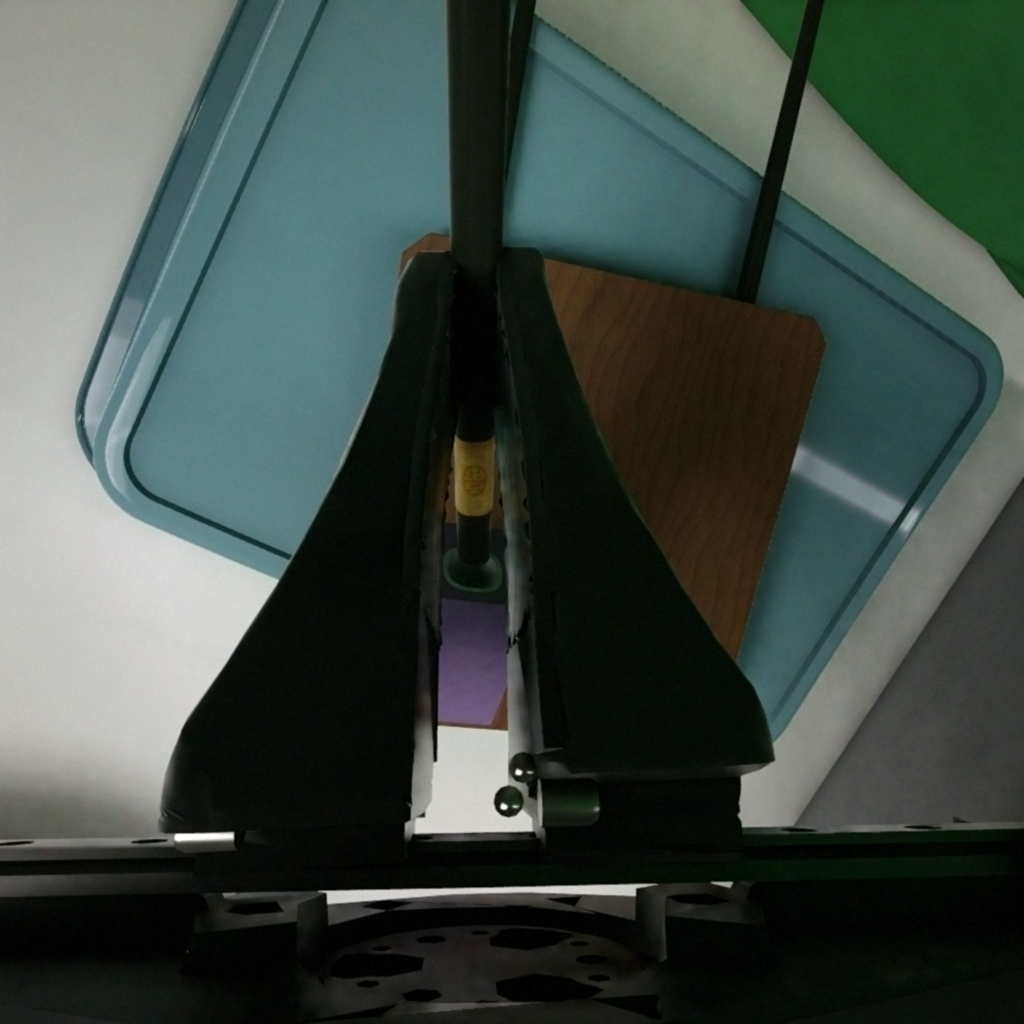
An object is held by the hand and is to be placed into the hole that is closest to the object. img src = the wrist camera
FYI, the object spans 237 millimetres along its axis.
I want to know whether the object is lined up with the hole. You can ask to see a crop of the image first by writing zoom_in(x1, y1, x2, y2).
zoom_in(390, 440, 580, 630)
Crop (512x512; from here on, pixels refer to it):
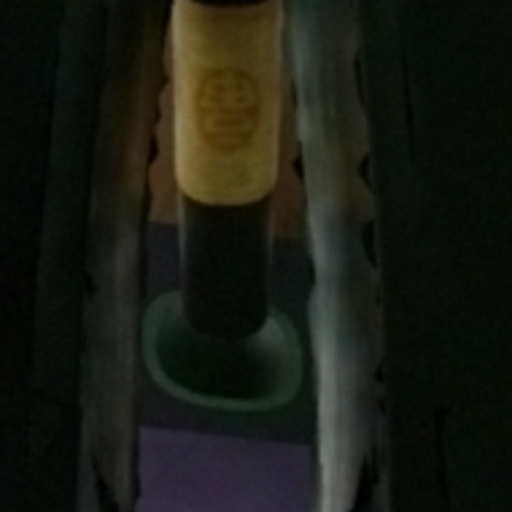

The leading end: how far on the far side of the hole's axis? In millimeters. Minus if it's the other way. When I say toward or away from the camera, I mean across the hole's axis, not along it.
1

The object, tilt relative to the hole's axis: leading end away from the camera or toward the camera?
Away

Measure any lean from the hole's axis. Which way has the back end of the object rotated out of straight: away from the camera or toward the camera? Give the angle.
Toward the camera, 13°

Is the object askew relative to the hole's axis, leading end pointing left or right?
Right

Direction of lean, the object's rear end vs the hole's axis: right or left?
Left

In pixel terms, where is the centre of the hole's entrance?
(222, 348)

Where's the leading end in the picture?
(225, 308)

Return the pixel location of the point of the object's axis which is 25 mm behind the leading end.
(227, 93)

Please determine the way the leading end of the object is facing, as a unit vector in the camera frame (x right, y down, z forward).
[-0.05, 0.63, 0.78]

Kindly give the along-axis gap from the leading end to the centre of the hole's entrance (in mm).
3 mm

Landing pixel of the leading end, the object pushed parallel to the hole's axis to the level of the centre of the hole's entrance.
(218, 333)

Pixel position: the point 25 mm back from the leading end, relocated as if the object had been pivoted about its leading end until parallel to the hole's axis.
(302, 55)
